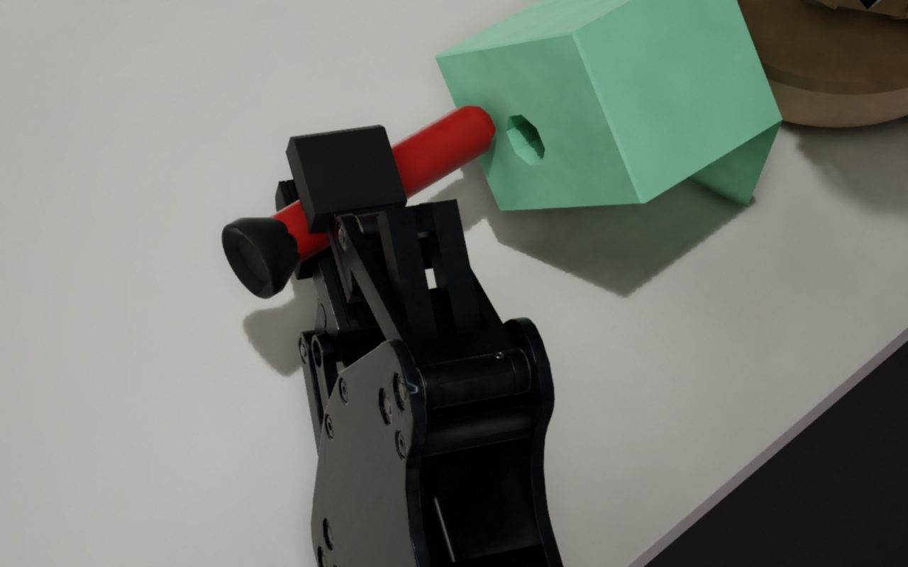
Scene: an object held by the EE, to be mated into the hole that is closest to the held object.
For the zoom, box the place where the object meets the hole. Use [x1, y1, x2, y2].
[390, 20, 590, 220]
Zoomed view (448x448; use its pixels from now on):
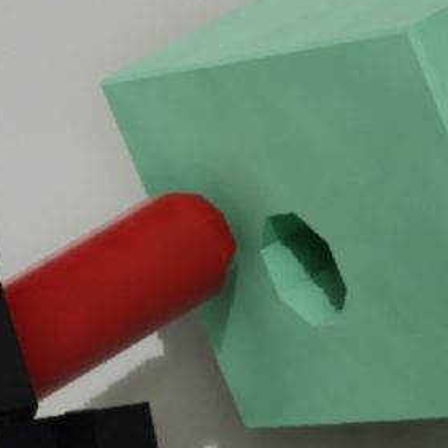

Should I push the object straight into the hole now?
Not yet. Shift the object 7.2 mm toward the bottom of the picture and 7.0 mm toward the viewer. Then guide it straight in.

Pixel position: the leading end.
(210, 230)

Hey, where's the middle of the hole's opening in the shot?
(303, 270)

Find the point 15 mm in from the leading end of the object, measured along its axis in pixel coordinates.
(83, 304)

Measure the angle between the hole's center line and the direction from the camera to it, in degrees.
58

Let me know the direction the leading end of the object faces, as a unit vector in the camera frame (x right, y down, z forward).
[0.75, -0.47, 0.46]

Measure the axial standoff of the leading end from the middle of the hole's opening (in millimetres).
2.2

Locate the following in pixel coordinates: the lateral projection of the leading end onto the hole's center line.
(284, 280)

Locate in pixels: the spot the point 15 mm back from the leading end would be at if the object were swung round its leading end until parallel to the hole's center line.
(82, 301)

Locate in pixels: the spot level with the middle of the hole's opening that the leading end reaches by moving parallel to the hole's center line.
(228, 219)
